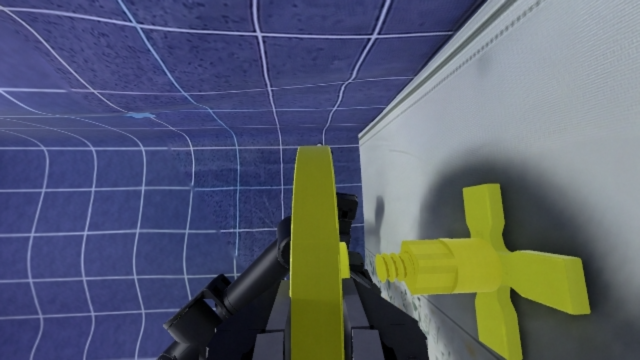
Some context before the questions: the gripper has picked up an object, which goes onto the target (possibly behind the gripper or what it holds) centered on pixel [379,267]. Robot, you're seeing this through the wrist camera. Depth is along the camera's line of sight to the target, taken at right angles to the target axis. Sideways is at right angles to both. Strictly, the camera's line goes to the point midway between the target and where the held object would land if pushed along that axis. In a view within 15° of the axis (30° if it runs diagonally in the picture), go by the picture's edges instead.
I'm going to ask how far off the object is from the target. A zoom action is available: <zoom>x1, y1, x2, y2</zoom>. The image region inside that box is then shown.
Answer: <zoom>260, 200, 390, 330</zoom>
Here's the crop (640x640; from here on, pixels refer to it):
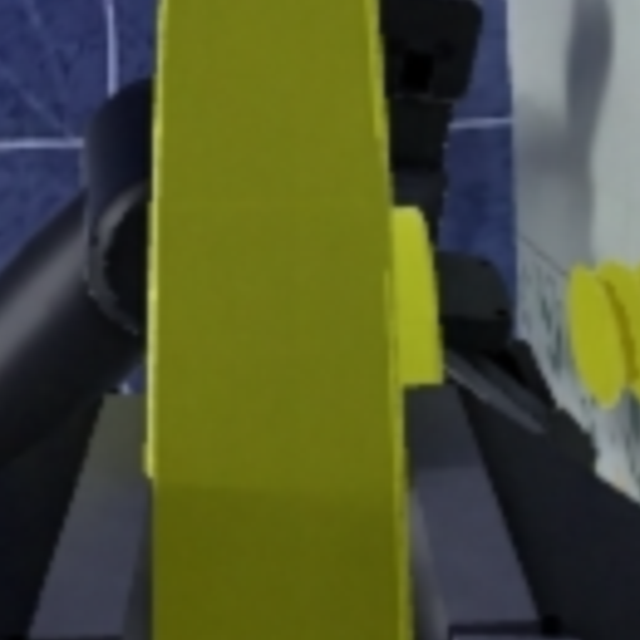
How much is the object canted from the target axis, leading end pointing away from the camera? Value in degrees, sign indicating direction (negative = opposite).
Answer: -3
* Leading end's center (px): (424, 339)
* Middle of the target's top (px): (587, 331)
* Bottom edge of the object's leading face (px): (432, 482)
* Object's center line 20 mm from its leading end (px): (299, 342)
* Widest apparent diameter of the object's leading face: 276 px
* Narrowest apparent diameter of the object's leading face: 29 px
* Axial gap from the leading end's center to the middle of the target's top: 25.9 mm
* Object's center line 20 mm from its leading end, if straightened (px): (300, 344)
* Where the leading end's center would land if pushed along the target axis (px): (582, 333)
